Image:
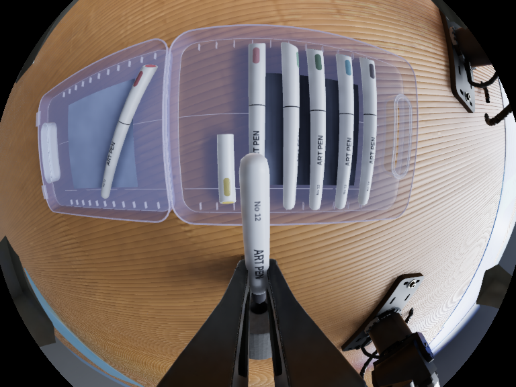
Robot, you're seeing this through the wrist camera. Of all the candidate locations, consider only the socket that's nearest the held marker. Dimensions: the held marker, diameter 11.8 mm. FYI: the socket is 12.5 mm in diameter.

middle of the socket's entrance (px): (258, 307)
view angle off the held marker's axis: 24 degrees
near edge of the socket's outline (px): (258, 314)
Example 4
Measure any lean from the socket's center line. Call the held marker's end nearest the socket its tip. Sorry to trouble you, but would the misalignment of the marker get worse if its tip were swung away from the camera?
Yes
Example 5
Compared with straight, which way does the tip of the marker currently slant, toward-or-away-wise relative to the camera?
Away from the camera
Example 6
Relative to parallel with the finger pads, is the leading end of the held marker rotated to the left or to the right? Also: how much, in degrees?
0 degrees
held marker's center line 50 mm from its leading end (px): (258, 260)
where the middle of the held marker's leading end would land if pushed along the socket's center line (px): (258, 303)
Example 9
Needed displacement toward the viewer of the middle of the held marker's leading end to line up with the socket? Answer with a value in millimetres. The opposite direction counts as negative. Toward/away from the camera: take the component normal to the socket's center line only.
3.5
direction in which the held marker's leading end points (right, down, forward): [0.01, 0.85, 0.53]
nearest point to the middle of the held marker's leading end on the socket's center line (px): (258, 306)
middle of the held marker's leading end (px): (258, 302)
